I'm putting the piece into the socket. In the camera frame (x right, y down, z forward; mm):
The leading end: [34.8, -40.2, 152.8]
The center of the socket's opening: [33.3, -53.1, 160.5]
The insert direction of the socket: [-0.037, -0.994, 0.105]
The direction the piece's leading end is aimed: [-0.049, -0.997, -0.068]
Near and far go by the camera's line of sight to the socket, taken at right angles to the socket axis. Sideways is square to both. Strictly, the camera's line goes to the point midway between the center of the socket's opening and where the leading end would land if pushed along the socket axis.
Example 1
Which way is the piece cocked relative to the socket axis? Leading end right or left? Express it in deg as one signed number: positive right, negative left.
1.6

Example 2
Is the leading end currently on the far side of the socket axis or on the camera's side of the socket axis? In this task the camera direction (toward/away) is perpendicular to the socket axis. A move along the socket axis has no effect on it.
camera's side

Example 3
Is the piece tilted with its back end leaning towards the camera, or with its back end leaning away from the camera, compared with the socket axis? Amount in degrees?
9.8 degrees away

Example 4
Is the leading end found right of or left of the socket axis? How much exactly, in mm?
2.4 mm right
